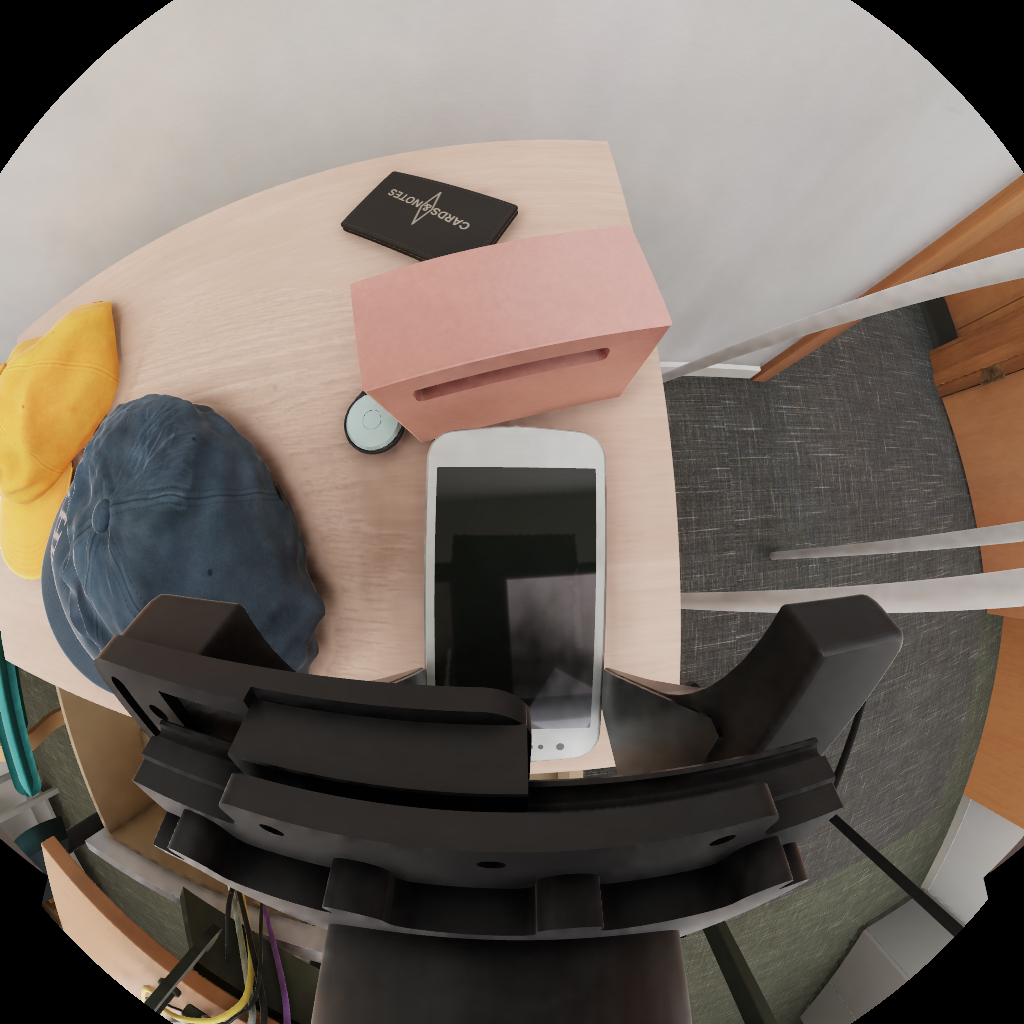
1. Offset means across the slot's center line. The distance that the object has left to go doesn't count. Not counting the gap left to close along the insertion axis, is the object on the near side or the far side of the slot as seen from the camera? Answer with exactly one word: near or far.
far
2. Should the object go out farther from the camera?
No
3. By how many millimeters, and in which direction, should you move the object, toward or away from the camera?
17.0 mm toward the camera
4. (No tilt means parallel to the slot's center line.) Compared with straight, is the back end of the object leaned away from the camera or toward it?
Toward the camera
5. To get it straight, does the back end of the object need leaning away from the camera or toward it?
Away from the camera
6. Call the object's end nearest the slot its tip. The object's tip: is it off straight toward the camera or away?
Away, by 3°.
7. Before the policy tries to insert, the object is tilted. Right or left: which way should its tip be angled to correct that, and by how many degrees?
Left, 14 degrees
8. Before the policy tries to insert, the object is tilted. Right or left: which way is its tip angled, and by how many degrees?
Right, 14 degrees
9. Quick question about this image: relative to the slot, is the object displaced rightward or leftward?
It's displaced leftward.
